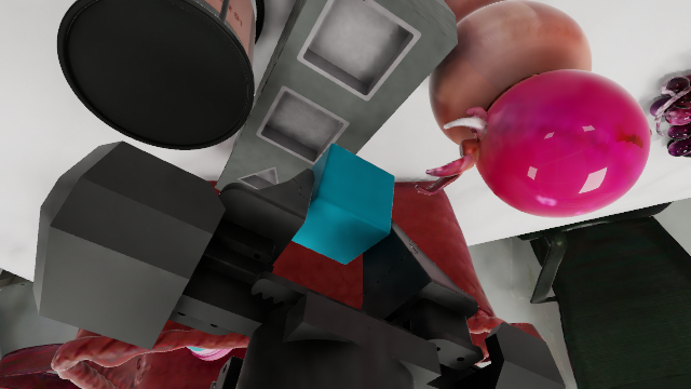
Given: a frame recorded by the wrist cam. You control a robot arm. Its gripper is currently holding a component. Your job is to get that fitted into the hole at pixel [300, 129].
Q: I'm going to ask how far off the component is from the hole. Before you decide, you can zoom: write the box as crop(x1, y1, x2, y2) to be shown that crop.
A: crop(210, 0, 530, 320)
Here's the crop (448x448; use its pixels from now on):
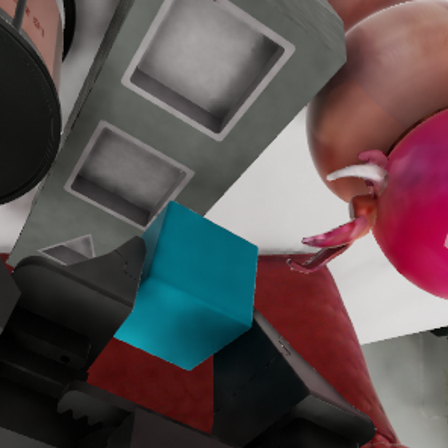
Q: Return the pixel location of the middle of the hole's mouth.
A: (126, 181)
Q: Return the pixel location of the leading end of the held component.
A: (188, 251)
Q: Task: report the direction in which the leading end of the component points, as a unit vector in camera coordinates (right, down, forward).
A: [0.18, -0.73, 0.66]
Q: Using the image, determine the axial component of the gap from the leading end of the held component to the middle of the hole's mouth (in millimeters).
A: 38.1
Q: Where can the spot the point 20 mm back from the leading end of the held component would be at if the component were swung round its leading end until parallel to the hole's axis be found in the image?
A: (179, 287)
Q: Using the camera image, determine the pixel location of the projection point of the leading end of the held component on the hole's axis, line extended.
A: (102, 235)
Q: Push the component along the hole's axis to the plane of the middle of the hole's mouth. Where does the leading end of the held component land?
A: (203, 194)
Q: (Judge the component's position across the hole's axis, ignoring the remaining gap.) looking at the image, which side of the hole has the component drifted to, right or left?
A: right
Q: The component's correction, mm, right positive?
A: -36.2 mm
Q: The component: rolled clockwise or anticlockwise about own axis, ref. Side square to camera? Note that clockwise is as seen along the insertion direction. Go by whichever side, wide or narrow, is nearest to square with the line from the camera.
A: clockwise
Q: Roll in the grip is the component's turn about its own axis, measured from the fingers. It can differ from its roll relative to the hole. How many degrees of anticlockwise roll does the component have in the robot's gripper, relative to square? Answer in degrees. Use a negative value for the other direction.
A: -0.5
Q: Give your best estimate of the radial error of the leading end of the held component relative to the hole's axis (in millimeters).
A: 37.2
